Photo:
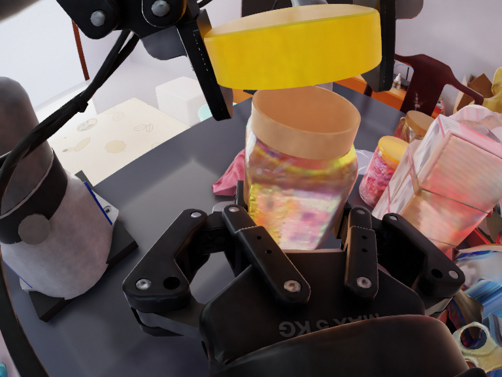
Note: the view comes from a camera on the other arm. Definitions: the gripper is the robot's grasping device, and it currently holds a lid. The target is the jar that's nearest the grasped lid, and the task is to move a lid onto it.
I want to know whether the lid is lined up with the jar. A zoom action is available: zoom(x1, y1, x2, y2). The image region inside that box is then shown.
zoom(110, 0, 420, 310)
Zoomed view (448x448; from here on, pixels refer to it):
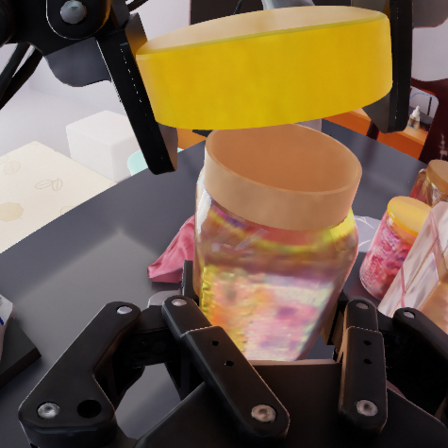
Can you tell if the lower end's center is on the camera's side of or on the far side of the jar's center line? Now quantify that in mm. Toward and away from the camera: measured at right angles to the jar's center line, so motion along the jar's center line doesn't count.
camera's side, 24 mm
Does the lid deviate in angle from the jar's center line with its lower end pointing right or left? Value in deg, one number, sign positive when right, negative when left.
16
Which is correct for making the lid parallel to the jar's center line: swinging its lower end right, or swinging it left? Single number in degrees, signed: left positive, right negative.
16
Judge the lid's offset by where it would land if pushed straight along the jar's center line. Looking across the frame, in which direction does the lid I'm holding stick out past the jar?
To the left.
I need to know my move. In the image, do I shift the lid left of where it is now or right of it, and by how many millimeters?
Right of it, 8 mm
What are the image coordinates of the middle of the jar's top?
(285, 149)
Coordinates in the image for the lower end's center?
(268, 81)
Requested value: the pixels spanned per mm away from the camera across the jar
1.2
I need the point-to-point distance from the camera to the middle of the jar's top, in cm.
12.3 cm
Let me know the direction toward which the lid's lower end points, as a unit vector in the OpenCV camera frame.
[0.24, 0.70, 0.68]
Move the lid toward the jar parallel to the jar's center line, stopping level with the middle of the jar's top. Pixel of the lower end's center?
(255, 180)
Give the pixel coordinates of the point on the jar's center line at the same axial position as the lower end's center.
(299, 67)
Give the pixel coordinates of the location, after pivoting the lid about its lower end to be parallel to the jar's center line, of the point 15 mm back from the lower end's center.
(275, 22)
